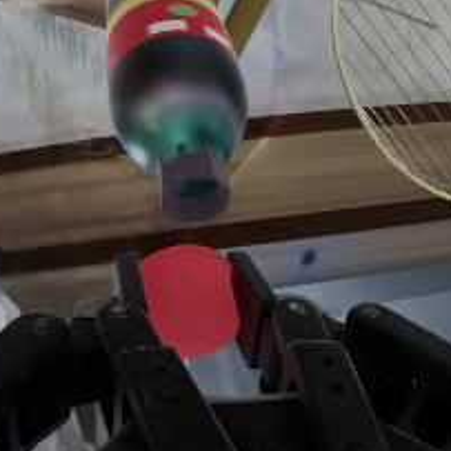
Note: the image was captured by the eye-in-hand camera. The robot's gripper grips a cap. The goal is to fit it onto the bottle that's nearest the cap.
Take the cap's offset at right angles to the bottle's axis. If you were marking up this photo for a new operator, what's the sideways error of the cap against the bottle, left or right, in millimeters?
Left, 8.5 mm
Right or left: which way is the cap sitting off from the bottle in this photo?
left
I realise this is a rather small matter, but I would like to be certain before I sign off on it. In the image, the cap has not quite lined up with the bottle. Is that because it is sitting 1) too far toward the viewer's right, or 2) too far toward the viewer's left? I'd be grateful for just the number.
2
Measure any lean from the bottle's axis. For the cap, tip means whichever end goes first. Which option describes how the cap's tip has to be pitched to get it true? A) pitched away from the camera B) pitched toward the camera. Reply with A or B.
B
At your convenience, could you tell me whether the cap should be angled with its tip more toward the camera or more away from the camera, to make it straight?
Toward
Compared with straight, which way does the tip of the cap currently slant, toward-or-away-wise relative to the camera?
Away from the camera
